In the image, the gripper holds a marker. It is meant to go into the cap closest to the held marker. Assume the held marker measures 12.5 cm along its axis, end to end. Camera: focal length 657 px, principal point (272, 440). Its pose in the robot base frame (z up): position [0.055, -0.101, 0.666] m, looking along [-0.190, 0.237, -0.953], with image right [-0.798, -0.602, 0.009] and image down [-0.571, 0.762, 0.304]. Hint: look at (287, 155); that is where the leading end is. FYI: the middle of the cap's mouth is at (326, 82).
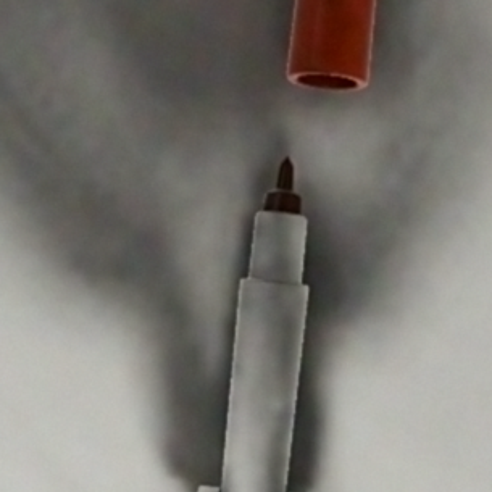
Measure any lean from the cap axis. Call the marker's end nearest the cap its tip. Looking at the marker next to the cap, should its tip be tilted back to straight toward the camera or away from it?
Its tip should be tilted back toward the camera.

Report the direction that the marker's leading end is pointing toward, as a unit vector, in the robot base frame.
[0.51, -0.85, -0.09]

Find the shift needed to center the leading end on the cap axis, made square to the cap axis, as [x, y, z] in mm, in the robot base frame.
[-5.5, -3.4, 1.8]

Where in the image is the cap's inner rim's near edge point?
(328, 75)

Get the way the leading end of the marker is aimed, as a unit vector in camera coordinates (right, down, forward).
[0.10, -0.97, -0.21]

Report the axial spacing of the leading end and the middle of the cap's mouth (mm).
14

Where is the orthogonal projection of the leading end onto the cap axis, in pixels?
(319, 157)

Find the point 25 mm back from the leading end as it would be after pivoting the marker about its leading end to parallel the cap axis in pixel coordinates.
(276, 277)

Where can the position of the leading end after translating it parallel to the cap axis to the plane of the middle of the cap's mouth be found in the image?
(294, 80)
